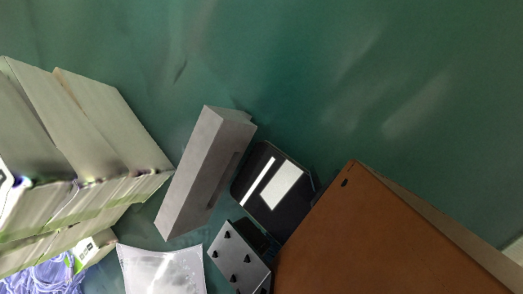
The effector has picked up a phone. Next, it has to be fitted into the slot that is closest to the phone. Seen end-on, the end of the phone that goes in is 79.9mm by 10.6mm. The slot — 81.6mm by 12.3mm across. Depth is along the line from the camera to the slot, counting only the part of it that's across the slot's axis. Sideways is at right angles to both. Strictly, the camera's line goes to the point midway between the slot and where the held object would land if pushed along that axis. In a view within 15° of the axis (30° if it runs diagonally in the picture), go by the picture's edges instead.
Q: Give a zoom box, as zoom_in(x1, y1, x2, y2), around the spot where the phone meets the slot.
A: zoom_in(160, 90, 310, 240)
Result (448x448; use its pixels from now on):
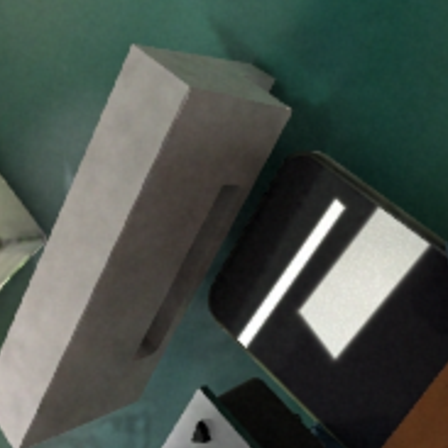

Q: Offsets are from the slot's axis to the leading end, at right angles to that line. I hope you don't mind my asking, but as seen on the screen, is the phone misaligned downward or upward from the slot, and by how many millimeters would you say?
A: Upward, 30.3 mm

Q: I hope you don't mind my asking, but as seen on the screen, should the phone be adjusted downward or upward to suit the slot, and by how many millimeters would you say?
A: Downward, 30.3 mm
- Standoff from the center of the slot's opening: 2.9 mm
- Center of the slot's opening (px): [186, 275]
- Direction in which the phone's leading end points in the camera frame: [-0.73, -0.56, 0.40]
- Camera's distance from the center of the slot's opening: 21.1 cm
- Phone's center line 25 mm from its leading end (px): [297, 265]
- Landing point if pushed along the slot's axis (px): [246, 221]
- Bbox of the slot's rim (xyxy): [131, 184, 244, 362]
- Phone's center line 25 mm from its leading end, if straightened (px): [296, 264]

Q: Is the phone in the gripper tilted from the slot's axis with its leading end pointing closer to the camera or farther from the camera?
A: Closer
